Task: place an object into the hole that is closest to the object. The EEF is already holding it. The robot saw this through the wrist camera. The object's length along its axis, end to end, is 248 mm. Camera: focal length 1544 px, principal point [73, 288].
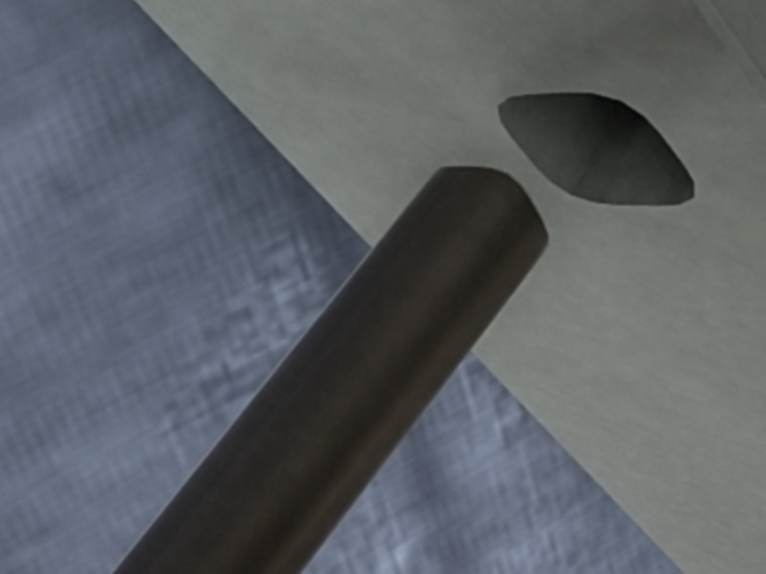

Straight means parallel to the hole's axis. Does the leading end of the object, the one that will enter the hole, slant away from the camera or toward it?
away

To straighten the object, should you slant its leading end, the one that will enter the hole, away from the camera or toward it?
toward

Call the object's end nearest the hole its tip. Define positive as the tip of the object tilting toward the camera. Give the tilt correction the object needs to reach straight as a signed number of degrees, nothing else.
5

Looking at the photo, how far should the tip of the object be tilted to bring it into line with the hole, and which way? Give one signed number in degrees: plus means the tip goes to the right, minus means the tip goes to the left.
-8°

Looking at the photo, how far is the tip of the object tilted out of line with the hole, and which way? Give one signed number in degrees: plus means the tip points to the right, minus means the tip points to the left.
8°

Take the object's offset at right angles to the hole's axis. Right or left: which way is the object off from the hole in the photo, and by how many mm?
Left, 3.3 mm

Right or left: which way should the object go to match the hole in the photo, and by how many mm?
Right, 3.3 mm

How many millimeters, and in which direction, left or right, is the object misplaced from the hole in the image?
3.3 mm, left
